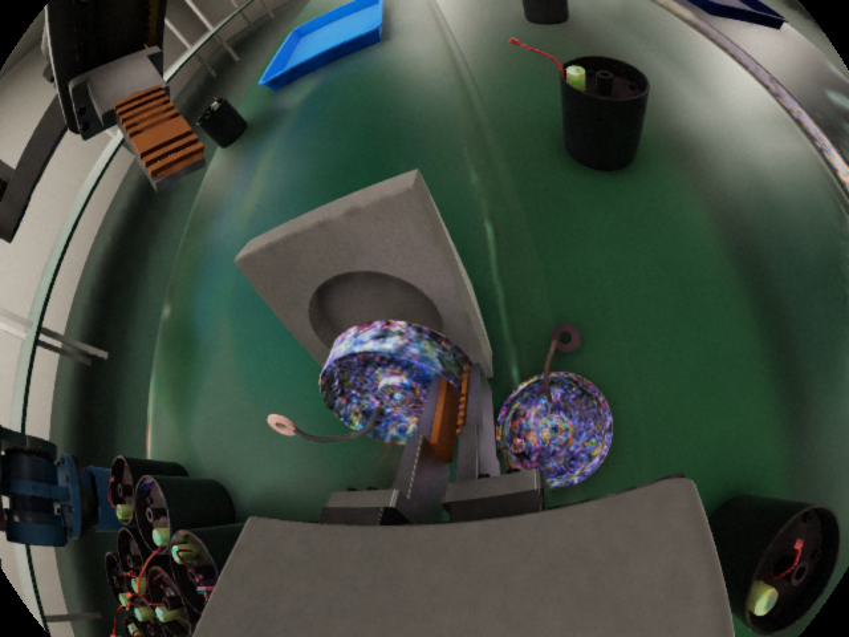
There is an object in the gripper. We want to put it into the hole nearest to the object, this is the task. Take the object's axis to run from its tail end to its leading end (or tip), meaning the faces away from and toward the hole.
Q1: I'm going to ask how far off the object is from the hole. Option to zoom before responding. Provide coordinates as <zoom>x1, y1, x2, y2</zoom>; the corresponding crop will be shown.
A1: <zoom>250, 170, 590, 510</zoom>
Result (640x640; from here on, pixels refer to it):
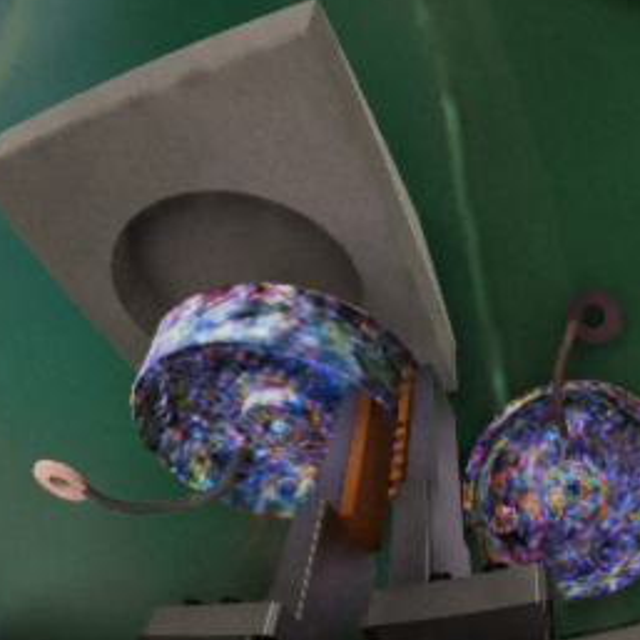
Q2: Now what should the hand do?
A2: Swing the object's tail end 5° right and 4° to the far side, pivoting on its leading end. Move the object 19.9 mm left and 6.3 mm to the far side. Then guide it straight in.
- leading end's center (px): (286, 386)
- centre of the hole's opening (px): (234, 296)
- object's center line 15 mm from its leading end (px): (275, 431)
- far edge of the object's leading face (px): (266, 459)
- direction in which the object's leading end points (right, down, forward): [0.15, -0.62, 0.77]
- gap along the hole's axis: 33.8 mm
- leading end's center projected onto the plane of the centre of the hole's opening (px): (301, 295)
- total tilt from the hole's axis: 6°
